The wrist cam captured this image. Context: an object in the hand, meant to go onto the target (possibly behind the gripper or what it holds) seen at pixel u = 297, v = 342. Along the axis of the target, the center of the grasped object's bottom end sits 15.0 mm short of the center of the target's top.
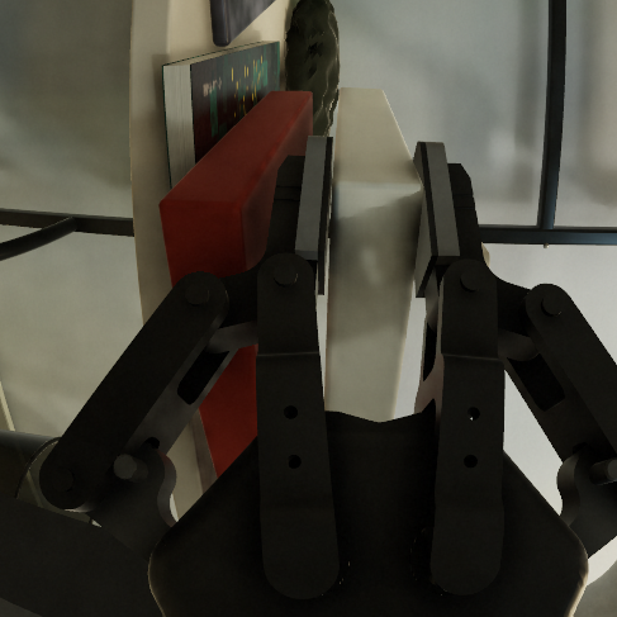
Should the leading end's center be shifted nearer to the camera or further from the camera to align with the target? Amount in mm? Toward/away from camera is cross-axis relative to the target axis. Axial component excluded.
Can't tell exactly from this view: somewhere between 5.0 mm nearer and 14.0 mm further. I'd look again from closer, or from another side.

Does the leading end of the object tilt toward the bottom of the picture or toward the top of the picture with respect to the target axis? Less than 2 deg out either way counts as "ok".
ok

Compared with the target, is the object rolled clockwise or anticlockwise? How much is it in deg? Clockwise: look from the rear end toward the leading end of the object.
clockwise, 2 deg

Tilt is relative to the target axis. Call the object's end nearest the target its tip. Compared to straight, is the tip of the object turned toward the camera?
Yes

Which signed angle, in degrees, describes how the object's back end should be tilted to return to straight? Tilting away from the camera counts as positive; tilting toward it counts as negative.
-4°

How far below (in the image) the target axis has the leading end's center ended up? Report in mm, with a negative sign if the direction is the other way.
-5.8

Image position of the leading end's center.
(328, 332)

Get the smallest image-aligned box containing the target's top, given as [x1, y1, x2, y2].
[240, 90, 317, 575]

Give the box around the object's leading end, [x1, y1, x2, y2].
[319, 86, 339, 574]

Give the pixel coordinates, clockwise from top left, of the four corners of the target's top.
(313, 90), (317, 389), (288, 575), (240, 205)

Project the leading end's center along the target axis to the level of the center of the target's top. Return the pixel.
(295, 330)

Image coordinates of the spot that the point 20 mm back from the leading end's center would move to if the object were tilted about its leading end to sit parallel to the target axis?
(371, 334)
